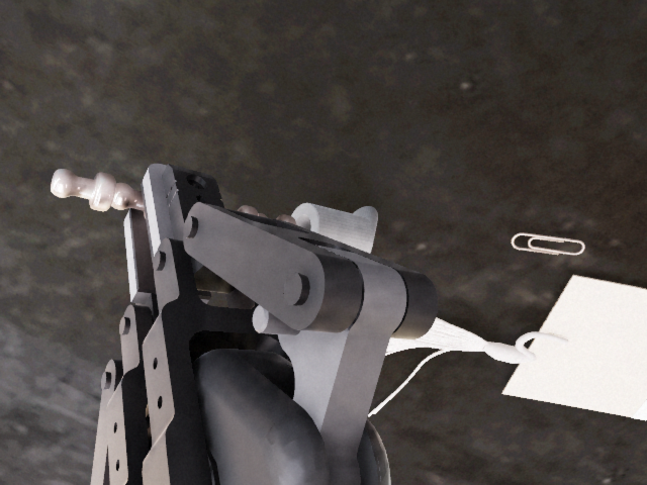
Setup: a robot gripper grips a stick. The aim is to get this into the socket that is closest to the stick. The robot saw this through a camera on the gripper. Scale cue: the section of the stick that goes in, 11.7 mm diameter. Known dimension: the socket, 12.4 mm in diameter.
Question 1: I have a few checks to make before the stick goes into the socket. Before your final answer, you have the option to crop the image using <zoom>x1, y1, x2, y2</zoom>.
<zoom>220, 190, 330, 300</zoom>
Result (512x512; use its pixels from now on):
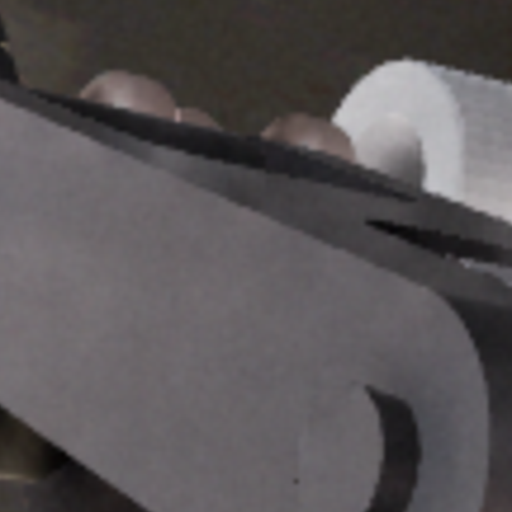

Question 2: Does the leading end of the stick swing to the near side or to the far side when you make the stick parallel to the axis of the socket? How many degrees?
1° to the far side

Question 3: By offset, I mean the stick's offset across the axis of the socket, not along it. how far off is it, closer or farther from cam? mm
closer, 1 mm

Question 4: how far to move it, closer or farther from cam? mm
farther, 1 mm

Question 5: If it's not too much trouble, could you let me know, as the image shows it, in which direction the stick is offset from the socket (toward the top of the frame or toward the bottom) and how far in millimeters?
Toward the bottom of the frame, 1 mm

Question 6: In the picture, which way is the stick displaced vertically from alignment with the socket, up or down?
Down

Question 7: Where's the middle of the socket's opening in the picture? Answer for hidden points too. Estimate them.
(380, 187)

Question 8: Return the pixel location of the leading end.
(327, 193)

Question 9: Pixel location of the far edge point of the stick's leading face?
(291, 185)

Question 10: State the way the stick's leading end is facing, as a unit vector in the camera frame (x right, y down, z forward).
[0.80, 0.17, 0.57]

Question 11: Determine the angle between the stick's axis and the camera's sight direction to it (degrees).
59

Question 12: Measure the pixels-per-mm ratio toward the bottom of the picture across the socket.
12.0

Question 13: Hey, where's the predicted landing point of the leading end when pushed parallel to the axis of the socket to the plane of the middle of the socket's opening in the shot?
(384, 205)

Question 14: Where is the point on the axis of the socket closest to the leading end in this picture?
(323, 176)
